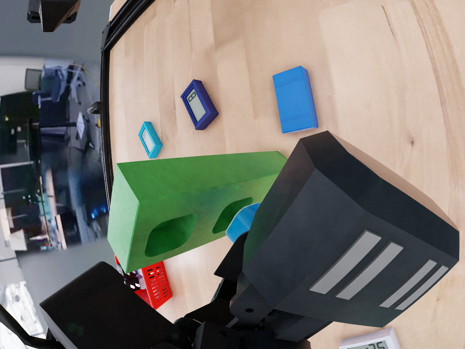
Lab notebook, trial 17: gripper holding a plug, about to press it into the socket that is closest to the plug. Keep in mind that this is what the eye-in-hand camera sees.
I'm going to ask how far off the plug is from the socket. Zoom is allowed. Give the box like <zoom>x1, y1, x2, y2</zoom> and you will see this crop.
<zoom>190, 150, 290, 250</zoom>
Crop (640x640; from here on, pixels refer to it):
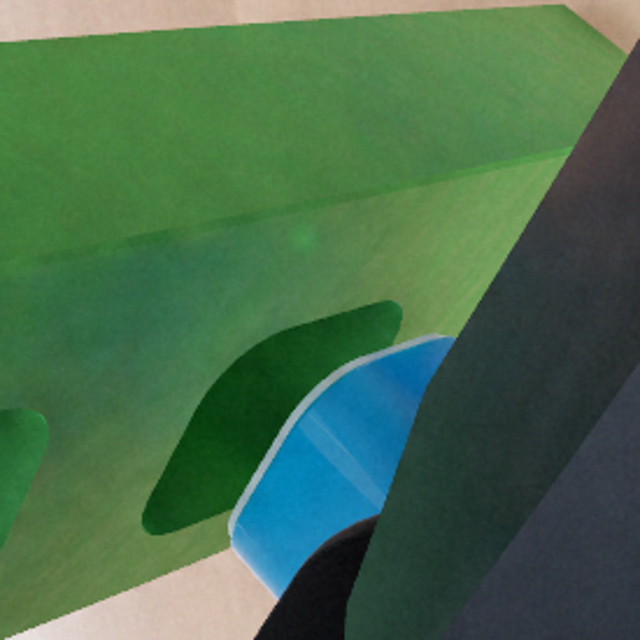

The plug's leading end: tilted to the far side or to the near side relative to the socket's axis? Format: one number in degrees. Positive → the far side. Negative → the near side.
-1

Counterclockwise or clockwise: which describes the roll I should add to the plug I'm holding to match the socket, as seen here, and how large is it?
Counterclockwise, 2°.

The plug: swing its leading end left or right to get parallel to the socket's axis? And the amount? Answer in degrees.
Right, 1°

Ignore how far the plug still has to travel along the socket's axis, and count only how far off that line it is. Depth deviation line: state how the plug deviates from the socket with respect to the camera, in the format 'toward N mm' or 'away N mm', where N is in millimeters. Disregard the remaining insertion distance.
toward 11.7 mm

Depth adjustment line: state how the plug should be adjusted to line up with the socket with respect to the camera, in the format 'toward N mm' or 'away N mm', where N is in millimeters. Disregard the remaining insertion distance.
away 11.7 mm
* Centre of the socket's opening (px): (275, 419)
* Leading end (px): (332, 430)
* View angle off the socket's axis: 68°
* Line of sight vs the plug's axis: 71°
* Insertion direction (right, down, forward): [-0.64, -0.60, 0.48]
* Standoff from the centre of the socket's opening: 10.5 mm
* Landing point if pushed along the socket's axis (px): (274, 369)
